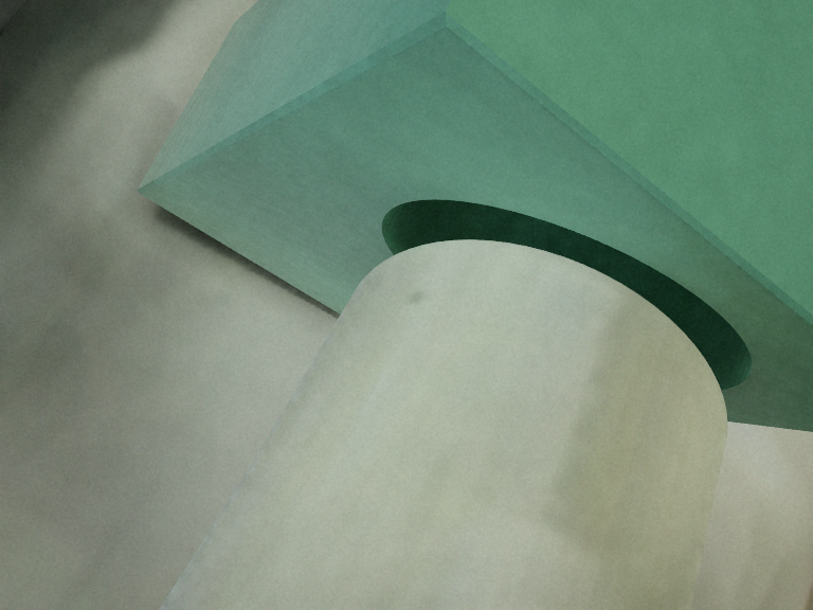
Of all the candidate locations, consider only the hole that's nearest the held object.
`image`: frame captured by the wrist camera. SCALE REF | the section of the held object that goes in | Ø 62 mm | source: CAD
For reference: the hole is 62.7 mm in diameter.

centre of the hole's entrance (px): [556, 304]
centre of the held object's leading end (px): [524, 388]
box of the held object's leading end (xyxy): [348, 237, 727, 507]
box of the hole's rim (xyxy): [381, 199, 751, 391]
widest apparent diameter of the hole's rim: 397 px
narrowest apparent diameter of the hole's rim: 125 px
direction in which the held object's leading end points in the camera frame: [0.39, -0.68, 0.62]
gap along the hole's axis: 14.9 mm
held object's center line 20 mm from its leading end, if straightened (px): [473, 505]
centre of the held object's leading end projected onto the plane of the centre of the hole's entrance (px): [559, 306]
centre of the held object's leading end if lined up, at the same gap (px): [520, 387]
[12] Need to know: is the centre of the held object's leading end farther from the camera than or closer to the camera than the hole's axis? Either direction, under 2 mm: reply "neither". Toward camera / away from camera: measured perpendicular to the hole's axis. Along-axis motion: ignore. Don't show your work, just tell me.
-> neither
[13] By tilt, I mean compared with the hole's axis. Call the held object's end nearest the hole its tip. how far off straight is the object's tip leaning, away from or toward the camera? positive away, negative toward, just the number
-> +24°
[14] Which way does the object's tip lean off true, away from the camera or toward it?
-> Away
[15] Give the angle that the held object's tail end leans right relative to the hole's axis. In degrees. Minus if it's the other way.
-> 1
